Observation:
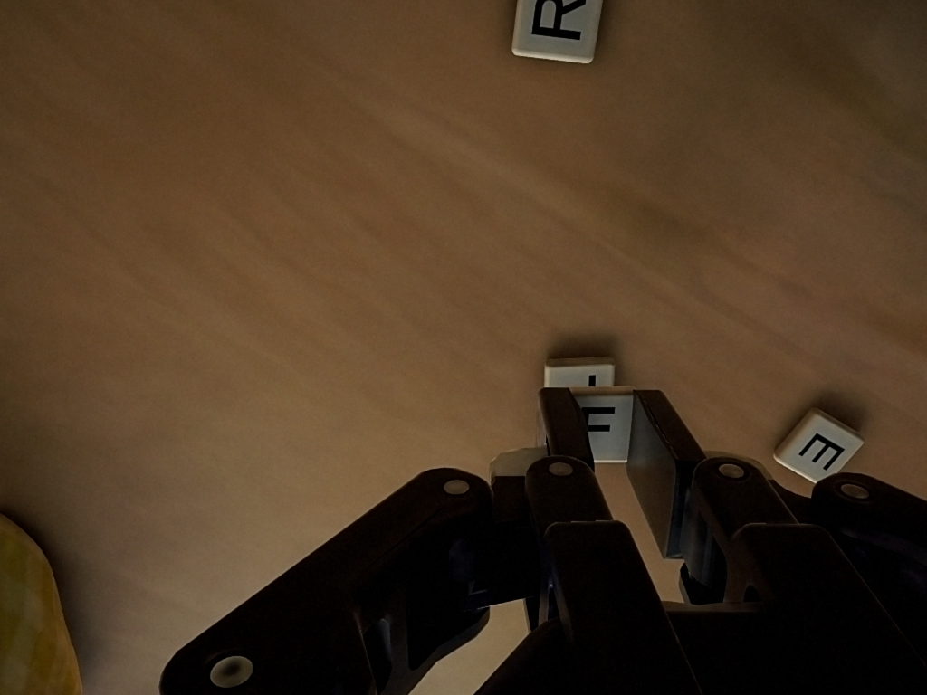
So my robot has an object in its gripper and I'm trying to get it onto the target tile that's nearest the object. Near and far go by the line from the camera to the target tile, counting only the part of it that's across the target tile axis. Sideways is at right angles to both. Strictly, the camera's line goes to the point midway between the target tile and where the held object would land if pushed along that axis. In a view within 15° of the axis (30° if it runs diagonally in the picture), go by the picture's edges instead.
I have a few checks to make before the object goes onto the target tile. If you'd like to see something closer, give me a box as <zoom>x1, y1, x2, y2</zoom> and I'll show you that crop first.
<zoom>450, 300, 680, 530</zoom>
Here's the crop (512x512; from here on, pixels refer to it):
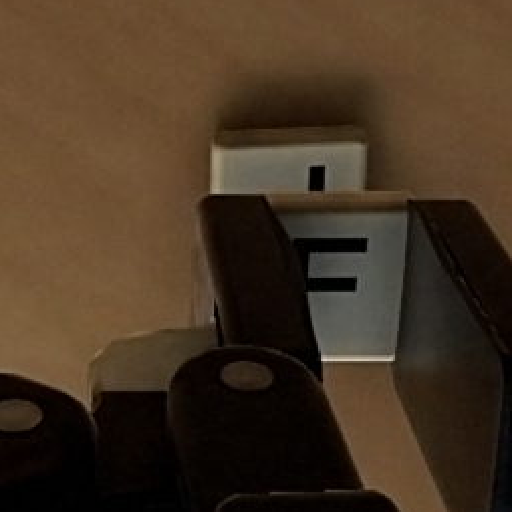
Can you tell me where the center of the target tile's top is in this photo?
(290, 209)
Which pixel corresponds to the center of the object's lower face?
(322, 268)
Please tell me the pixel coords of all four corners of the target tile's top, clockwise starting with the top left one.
(214, 141), (371, 134), (363, 274), (212, 281)
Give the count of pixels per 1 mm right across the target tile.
8.3
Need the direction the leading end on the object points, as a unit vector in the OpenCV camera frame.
[0.00, -0.35, 0.94]
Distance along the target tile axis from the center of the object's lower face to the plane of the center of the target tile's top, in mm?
23.4 mm
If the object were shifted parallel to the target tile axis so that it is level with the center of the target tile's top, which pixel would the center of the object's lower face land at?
(281, 178)
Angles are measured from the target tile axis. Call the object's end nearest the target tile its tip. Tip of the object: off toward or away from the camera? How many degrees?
Away, 3°
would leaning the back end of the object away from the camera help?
yes
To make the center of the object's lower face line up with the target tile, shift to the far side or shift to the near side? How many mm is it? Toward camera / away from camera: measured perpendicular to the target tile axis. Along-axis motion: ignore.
4.4 mm to the far side
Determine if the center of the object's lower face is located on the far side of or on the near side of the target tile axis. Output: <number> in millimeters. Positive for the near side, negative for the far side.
+4.4
